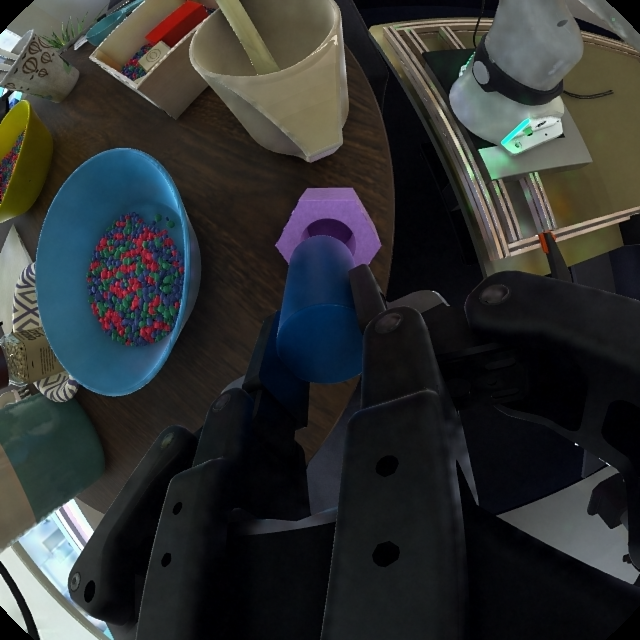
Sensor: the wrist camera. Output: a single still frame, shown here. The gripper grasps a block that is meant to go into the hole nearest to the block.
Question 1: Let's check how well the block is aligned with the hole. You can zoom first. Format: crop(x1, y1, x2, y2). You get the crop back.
crop(200, 220, 390, 410)
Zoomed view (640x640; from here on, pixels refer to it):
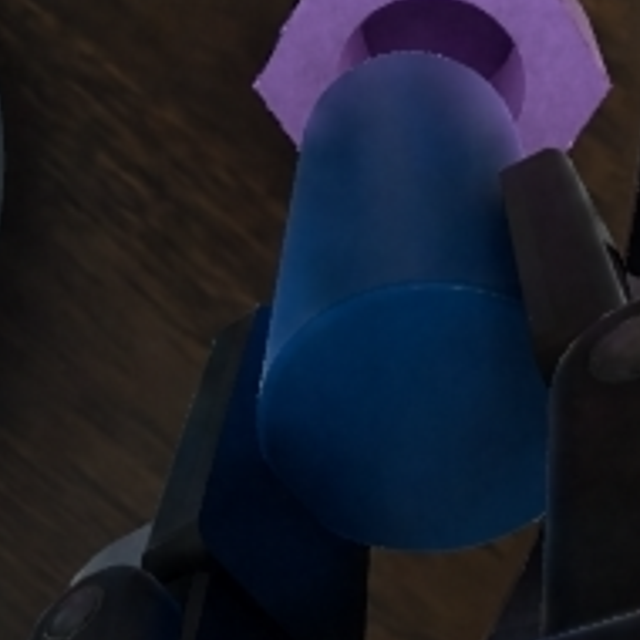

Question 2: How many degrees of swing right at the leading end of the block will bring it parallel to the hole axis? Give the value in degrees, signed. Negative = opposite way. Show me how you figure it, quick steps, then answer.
Leading end at [409, 153]
50 mm back along its center line: [425, 367]
If it were straight, that would be at [374, 374]
The difference has a component of 49.8 px right
At about 10.9 px/mm, that's 49.8 / 10.9 = 4.6 mm
Its rear end leans asin(4.6 / 50) = 5° that way, so its leading end points left
Answer: 5

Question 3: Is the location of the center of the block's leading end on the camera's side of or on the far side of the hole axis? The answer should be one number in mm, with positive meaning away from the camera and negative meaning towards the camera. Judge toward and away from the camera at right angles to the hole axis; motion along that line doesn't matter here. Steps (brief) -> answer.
Leading end at [409, 153], hole at [430, 85]
Gap along the axis ≈ 25.2 mm
Pushed straight in, it lands at [420, 89]
Its miss has a component of 5.0 px away from the camera
Scale that way ≈ 5.91 px/mm
Offset = 5.0 / 5.91 = 0.8 mm
Answer: 0.8

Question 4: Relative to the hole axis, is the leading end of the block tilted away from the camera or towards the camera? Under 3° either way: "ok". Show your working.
If it were straight, the block would be seen about 24° from end-on
It's seen about 23° from end-on
Its rear end leans 24 - 23 = 1° towards the camera, so its leading end points away from the camera
Answer: ok

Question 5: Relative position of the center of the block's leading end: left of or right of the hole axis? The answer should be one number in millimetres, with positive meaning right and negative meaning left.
-1.5
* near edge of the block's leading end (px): [424, 50]
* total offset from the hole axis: 1.8 mm
